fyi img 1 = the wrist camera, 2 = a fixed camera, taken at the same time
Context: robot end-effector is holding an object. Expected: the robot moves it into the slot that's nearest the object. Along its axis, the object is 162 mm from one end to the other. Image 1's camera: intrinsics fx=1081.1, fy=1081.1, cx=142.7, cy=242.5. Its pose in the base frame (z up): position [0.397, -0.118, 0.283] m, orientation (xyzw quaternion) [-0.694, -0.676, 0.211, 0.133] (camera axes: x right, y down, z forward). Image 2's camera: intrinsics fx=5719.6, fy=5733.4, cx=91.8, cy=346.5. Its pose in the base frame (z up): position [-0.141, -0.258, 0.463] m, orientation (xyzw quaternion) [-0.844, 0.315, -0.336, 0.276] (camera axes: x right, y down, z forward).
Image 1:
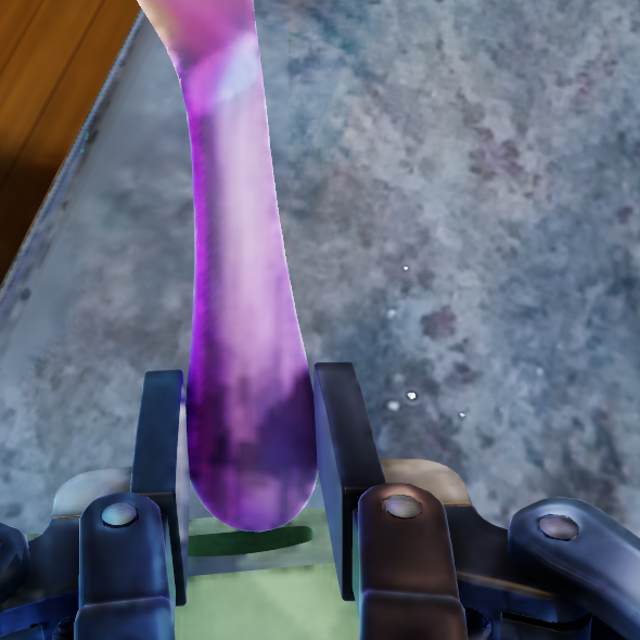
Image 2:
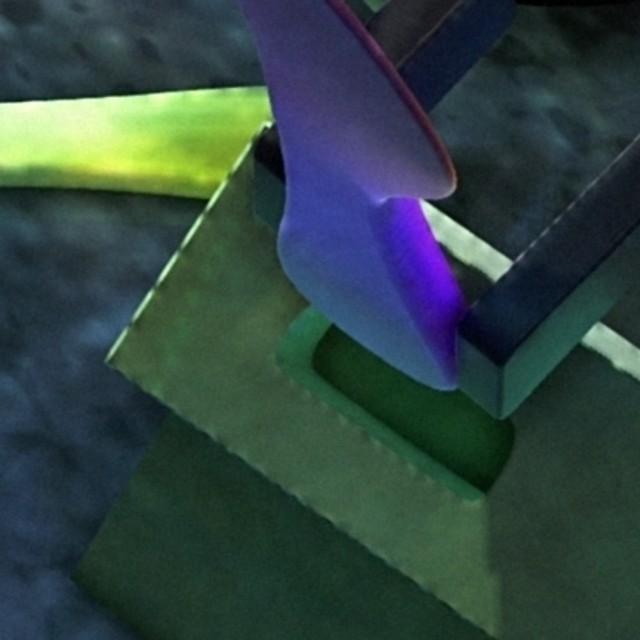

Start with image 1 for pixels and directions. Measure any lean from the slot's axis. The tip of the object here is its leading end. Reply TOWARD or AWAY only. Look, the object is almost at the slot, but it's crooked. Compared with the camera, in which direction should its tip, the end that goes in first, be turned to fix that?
TOWARD

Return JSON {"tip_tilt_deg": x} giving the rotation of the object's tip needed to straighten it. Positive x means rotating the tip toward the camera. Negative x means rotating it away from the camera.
{"tip_tilt_deg": 13}

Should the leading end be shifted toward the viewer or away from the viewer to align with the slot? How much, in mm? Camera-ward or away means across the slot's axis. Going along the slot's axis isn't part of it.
Away, 5.1 mm

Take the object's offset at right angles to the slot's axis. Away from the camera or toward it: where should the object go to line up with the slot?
Away from it

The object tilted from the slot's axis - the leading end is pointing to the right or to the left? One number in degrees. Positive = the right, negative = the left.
0

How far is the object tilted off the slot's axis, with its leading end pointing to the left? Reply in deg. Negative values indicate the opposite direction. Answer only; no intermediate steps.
0

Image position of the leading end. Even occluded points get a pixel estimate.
(261, 523)

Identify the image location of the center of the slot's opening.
(237, 542)

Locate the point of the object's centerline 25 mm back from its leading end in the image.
(250, 398)

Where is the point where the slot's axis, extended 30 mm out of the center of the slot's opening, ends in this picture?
(224, 384)

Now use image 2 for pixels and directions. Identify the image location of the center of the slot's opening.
(403, 386)

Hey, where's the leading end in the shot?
(391, 322)

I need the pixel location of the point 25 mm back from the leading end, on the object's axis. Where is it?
(377, 272)

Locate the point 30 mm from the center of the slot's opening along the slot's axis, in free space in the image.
(343, 378)

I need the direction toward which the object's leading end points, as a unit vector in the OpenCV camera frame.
[0.11, 0.21, 0.97]

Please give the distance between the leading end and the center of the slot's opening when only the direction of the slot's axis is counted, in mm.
4.9 mm

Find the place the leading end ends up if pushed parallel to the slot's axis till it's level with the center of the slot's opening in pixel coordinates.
(400, 324)

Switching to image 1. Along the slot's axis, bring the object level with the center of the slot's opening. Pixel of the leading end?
(263, 550)
